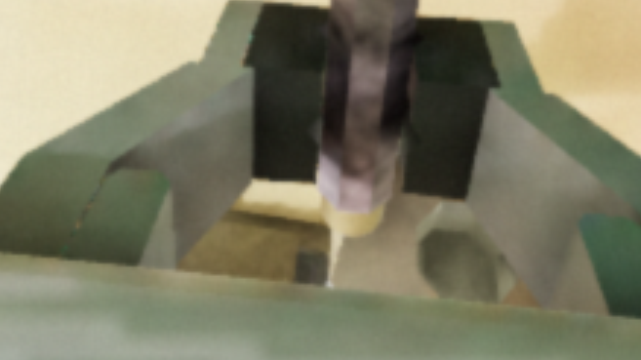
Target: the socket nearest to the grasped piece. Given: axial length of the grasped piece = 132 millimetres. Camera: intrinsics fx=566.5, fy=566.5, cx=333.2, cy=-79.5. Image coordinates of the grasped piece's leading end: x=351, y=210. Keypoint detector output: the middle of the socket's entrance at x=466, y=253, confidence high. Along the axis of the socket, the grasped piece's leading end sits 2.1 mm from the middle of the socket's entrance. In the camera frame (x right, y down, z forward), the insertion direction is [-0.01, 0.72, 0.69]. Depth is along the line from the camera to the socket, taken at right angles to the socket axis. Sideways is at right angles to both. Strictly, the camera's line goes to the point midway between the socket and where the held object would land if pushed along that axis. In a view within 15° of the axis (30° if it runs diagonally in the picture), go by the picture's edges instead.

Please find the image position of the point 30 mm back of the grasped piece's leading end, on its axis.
x=367, y=55

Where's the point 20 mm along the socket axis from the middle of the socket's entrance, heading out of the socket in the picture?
x=492, y=204

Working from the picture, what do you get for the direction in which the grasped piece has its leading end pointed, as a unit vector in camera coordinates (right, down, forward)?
[-0.06, 0.91, 0.41]

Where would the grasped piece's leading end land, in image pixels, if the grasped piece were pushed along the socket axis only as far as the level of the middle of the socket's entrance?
x=351, y=215

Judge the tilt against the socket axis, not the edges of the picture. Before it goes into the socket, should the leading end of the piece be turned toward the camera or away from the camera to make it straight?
away

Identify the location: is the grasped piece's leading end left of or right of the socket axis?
Left

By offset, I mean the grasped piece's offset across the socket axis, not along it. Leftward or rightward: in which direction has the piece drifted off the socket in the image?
Leftward

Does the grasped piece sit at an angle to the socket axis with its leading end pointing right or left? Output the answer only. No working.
Right

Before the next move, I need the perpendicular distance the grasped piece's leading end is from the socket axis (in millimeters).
18.4 mm
